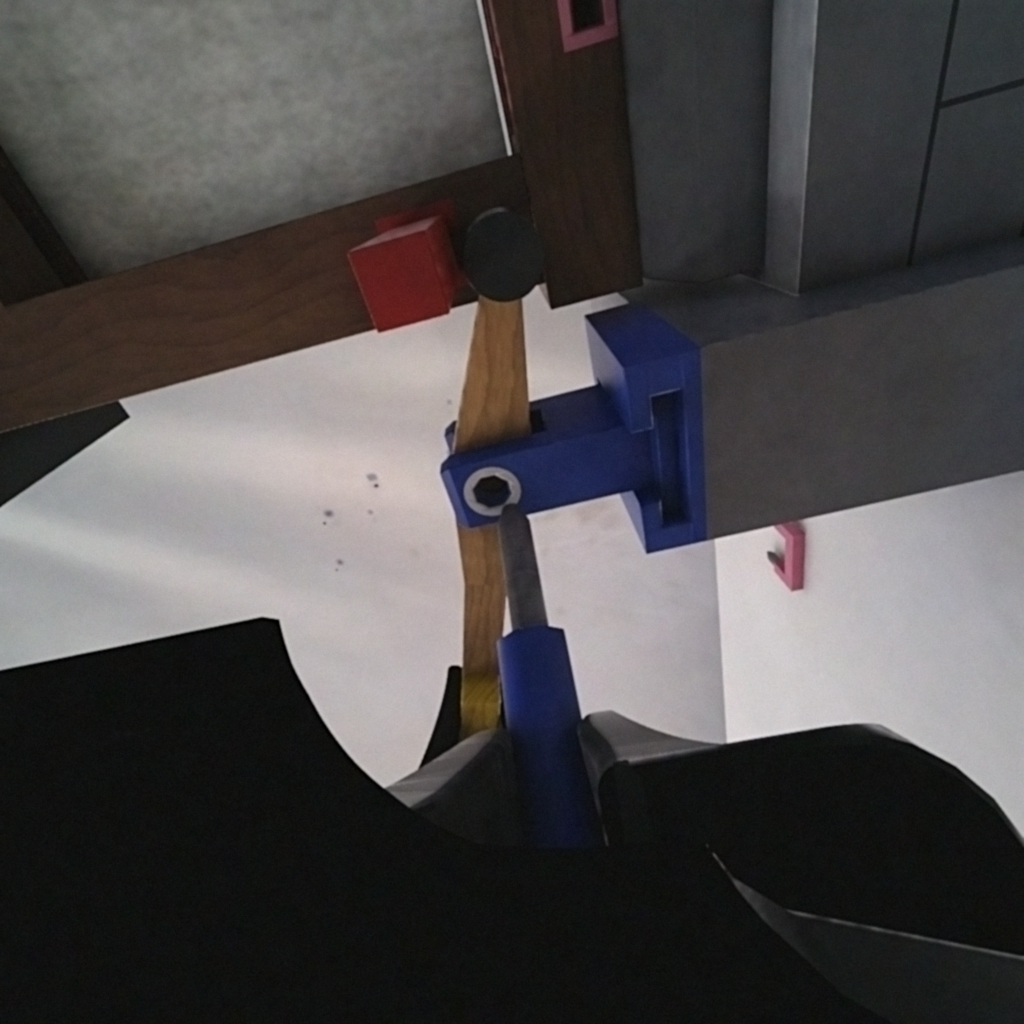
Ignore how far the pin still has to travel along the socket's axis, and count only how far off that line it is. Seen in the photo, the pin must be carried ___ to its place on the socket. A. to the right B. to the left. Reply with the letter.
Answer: B
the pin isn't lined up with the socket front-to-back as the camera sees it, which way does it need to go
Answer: back, away from the camera
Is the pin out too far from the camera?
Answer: No
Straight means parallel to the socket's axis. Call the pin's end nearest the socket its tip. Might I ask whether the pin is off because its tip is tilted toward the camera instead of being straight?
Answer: Yes
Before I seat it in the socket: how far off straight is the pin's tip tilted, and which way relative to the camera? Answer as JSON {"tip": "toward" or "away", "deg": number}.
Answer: {"tip": "toward", "deg": 21}
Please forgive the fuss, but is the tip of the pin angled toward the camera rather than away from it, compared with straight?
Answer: Yes
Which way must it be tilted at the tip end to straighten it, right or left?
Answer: right
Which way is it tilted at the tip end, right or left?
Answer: left
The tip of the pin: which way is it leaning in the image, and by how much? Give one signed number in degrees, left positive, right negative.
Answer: 2°
